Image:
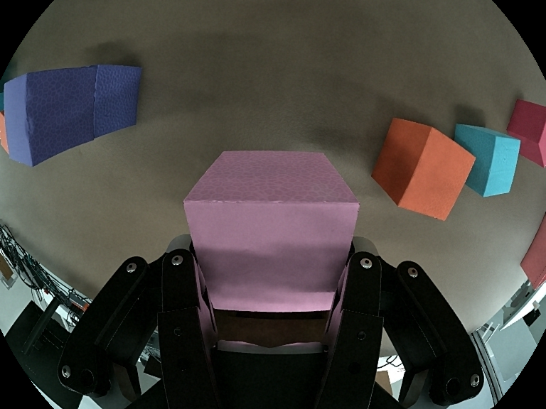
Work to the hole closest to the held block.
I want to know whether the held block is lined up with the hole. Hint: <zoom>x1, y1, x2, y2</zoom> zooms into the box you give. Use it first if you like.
<zoom>140, 100, 420, 380</zoom>
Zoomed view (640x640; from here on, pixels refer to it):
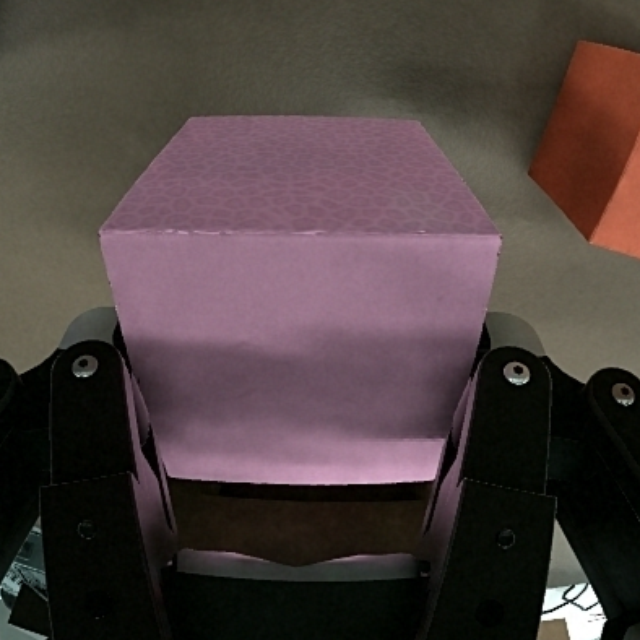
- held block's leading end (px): (303, 389)
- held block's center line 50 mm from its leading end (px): (305, 220)
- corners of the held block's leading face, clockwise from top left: (208, 315), (399, 317), (435, 483), (168, 479)
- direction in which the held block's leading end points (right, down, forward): [-0.01, 0.86, 0.51]
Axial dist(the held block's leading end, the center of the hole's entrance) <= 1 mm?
no
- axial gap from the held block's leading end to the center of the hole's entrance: 17.2 mm
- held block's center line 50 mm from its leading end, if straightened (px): (301, 217)
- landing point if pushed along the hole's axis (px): (303, 429)
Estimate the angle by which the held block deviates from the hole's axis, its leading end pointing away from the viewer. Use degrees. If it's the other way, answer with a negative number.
1
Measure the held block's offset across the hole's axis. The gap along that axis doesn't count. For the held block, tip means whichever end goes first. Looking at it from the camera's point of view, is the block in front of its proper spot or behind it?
front
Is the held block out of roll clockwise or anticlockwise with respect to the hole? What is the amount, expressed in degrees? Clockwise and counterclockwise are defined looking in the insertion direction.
anticlockwise, 2°
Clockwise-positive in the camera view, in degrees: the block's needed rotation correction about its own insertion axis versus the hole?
2°
